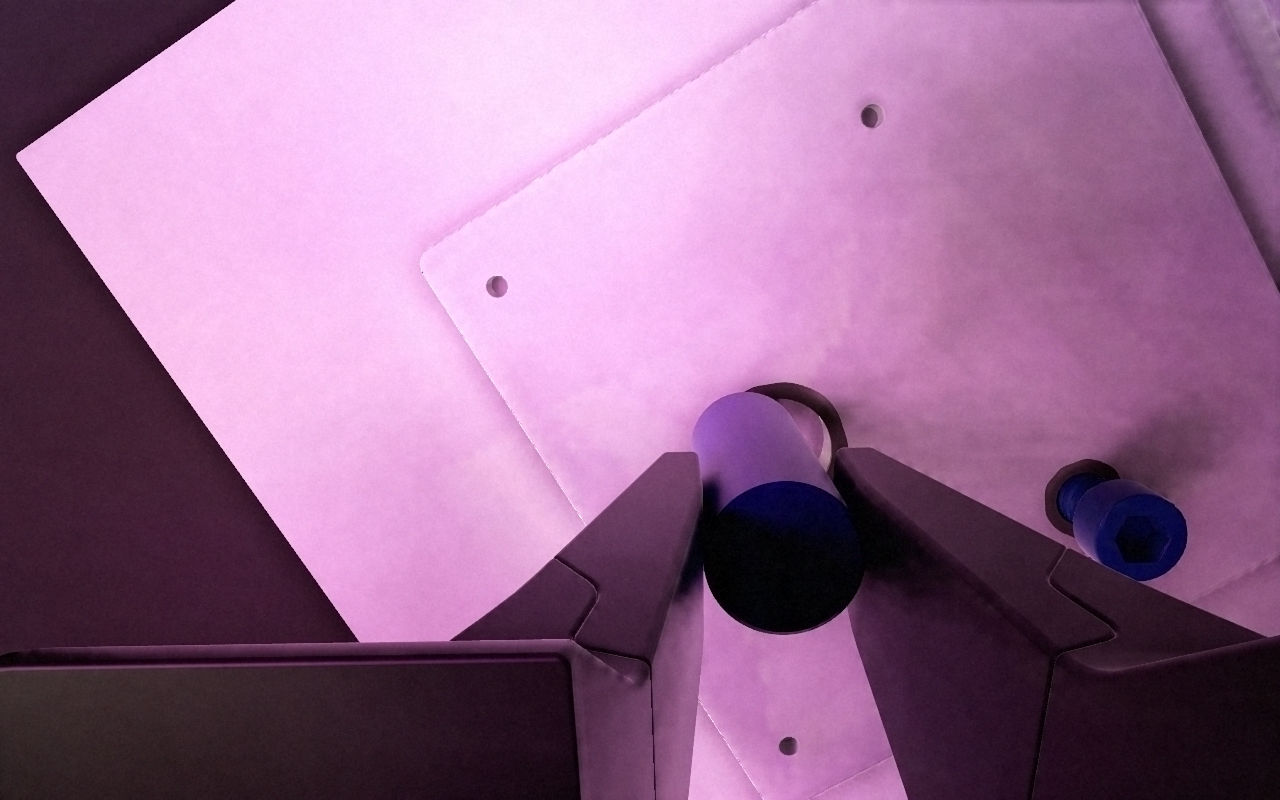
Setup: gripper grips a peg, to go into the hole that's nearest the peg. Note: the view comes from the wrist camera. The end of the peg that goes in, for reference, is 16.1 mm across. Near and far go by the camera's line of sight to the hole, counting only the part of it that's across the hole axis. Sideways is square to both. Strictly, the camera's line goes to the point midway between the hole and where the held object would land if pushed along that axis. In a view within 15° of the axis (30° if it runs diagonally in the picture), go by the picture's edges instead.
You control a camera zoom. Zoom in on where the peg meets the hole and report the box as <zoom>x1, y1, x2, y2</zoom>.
<zoom>610, 300, 910, 600</zoom>
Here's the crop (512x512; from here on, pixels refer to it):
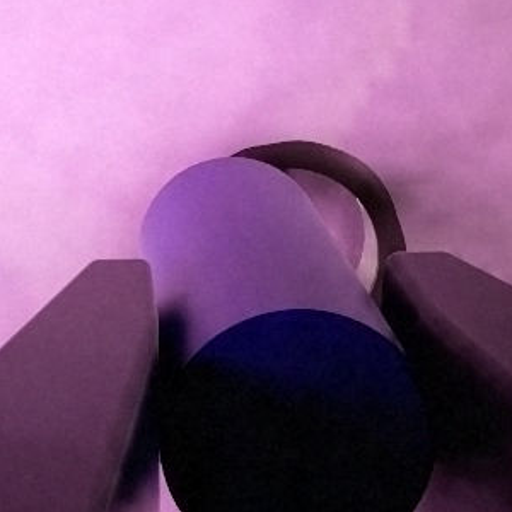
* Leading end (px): (230, 245)
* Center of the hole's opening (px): (286, 259)
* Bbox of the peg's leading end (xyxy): [138, 155, 322, 333]
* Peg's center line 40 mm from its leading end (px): (283, 393)
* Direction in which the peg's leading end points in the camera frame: [0.02, -0.19, 0.98]
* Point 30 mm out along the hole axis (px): (332, 360)
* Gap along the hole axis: 0.0072 m
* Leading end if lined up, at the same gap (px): (295, 279)
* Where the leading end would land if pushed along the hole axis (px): (223, 226)
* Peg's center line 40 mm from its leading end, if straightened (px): (281, 399)

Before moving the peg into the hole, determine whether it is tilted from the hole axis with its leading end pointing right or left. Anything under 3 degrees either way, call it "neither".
neither

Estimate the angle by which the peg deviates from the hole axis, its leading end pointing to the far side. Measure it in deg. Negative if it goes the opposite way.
0.5

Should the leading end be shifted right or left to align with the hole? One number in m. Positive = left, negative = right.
-0.0042

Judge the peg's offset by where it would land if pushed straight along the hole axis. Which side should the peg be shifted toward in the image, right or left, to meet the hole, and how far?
Right, 4.2 mm

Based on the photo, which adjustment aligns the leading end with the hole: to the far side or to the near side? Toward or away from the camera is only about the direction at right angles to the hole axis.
Far side

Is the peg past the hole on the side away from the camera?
No
